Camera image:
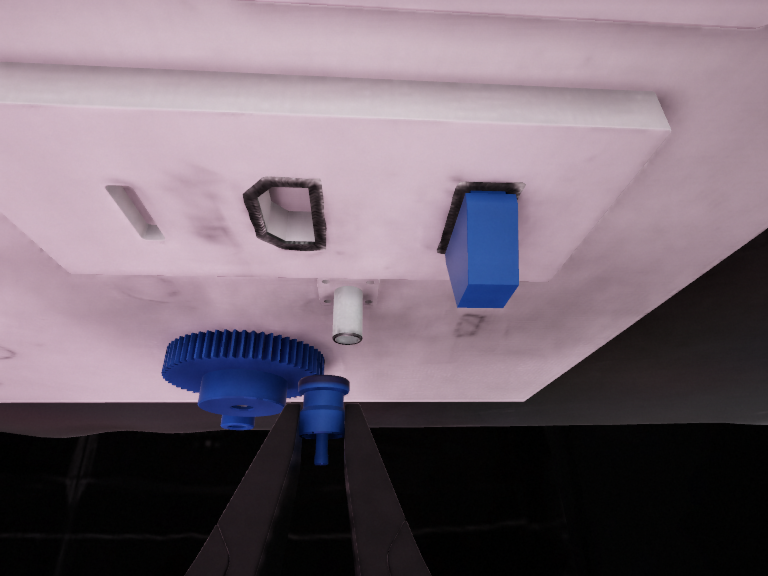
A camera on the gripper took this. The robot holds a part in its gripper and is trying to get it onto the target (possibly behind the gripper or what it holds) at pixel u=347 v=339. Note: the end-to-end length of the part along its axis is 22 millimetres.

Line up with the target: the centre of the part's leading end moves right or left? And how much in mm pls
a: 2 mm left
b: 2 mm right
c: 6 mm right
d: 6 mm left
c
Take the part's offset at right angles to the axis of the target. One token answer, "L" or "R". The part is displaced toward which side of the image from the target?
L
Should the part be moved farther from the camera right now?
No
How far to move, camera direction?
8 mm toward the camera.
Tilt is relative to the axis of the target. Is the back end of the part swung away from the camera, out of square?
Yes
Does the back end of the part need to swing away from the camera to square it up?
No
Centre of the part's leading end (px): (324, 380)
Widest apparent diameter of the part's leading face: 51 px
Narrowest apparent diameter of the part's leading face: 12 px
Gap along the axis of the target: 9 mm
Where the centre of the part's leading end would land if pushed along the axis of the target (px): (325, 350)
